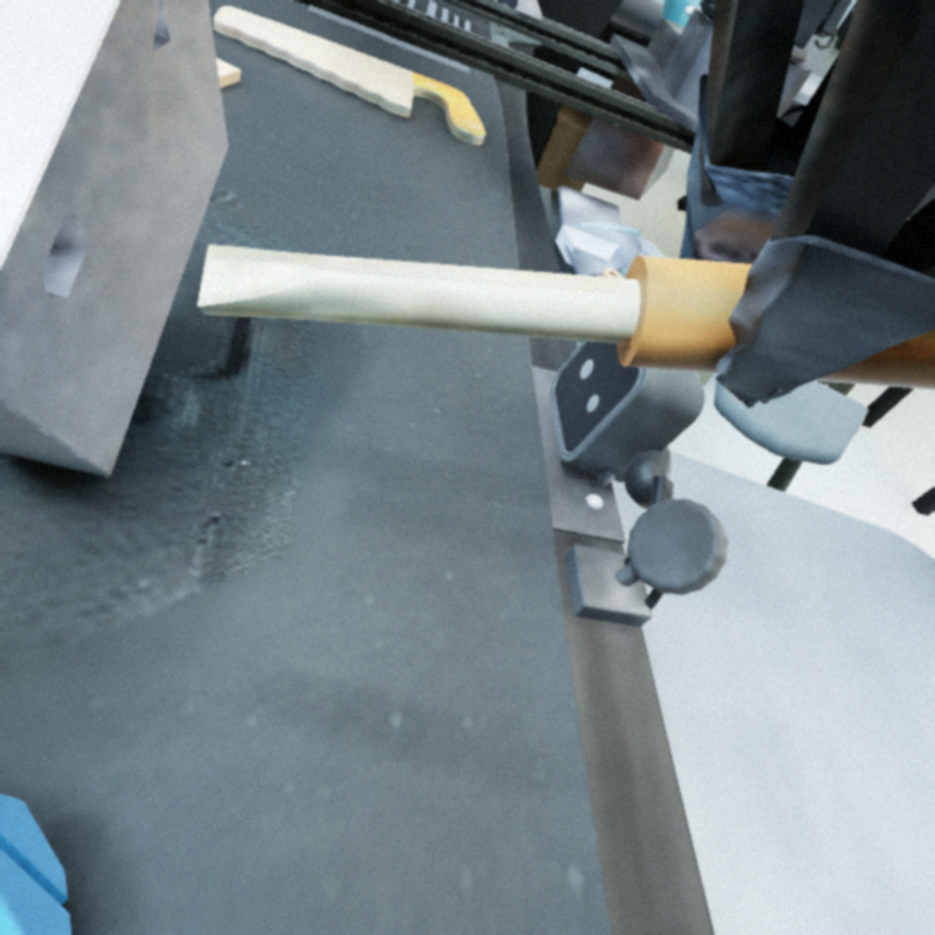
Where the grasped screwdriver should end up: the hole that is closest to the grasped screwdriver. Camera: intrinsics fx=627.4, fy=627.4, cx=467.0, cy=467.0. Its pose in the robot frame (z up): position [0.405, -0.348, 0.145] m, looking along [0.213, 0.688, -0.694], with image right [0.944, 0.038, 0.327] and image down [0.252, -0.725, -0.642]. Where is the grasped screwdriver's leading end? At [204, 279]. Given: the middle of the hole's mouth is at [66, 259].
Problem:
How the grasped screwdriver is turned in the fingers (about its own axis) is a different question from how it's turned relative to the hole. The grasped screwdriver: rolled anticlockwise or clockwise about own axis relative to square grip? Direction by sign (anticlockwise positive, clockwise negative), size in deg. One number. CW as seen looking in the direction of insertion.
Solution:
30
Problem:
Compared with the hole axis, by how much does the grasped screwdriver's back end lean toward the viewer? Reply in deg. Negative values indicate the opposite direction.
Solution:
9
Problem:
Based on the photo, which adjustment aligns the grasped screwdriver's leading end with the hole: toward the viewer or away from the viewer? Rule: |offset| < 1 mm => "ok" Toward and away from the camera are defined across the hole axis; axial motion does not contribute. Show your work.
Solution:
Leading end at [204, 279], hole at [66, 259]
Gap along the axis ≈ 23.4 mm
Pushed straight in, it lands at [62, 236]
Its miss has a component of 7.9 px toward the viewer
Scale that way ≈ 2.77 px/mm
Offset = 7.9 / 2.77 = 2.9 mm
Final answer: Away
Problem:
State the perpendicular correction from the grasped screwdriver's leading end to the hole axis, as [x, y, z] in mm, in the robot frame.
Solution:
[0.0, 0.2, -4.6]
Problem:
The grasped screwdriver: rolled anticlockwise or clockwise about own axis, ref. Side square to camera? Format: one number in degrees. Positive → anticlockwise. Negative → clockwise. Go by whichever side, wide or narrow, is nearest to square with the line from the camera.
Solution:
-28
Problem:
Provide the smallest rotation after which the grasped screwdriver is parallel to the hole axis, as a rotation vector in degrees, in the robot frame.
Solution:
[0, 15, 0]
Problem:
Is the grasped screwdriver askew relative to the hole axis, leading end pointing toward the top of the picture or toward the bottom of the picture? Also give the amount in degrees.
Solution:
12° down
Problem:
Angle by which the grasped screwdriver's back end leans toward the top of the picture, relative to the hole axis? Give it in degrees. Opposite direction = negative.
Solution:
12
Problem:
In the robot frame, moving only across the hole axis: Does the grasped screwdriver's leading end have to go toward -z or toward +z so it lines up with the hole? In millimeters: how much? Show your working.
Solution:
Move toward the bottom of the picture ≈ 3.6 mm, along [0.00, -0.60, -0.80]
Move away from the viewer ≈ 2.8 mm, along [0.00, 0.80, -0.60]
z: 3.6 × -0.8 + 2.8 × -0.6 = -4.6 mm
Final answer: 4.6 mm -z
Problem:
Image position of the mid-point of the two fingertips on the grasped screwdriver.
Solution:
[723, 359]
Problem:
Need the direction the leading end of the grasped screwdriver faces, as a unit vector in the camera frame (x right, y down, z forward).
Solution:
[-1.00, -0.07, -0.02]
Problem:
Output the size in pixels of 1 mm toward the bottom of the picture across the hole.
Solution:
5.8
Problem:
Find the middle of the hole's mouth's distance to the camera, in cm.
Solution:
13.5 cm
